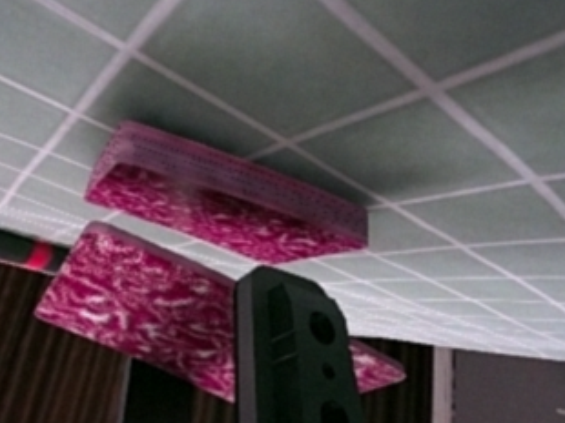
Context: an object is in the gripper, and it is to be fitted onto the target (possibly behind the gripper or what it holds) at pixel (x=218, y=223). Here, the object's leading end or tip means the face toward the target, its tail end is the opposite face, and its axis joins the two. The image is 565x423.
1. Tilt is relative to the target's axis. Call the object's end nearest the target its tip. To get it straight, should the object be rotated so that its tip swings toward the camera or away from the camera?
Toward the camera
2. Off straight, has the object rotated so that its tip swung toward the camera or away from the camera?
Away from the camera
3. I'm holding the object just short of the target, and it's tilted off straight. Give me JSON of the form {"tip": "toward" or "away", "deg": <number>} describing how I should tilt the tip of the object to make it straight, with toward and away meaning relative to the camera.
{"tip": "toward", "deg": 24.3}
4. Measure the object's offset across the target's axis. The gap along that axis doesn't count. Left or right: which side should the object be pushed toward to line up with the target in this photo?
left
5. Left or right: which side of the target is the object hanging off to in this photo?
right
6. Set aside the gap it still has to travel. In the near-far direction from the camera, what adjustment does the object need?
Move it farther from the camera.
